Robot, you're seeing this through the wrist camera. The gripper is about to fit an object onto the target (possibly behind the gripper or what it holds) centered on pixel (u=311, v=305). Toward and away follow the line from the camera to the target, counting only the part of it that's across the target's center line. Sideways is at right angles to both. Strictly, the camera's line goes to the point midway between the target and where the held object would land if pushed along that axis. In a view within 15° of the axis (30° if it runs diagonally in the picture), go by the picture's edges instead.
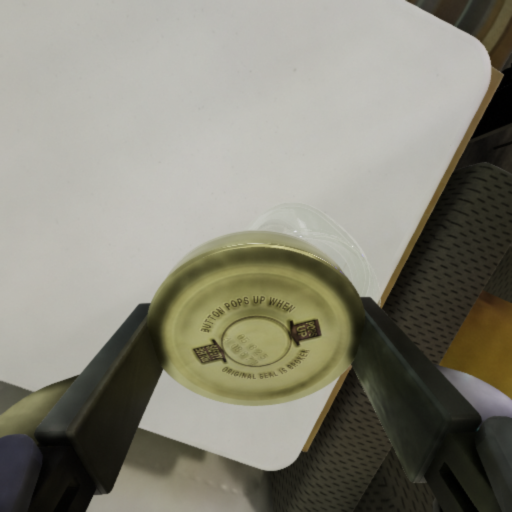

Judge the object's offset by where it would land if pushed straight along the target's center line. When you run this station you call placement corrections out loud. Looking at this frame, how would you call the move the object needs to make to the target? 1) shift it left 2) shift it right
2
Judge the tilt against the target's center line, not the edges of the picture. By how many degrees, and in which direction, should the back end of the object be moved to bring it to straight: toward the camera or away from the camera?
16°, toward the camera
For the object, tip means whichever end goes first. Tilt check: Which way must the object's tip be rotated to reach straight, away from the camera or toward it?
The tip must be rotated 16° away from the camera.
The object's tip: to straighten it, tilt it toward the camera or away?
Away, by 16°.
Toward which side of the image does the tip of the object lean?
Right
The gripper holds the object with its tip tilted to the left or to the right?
The tip is tilted to the right.
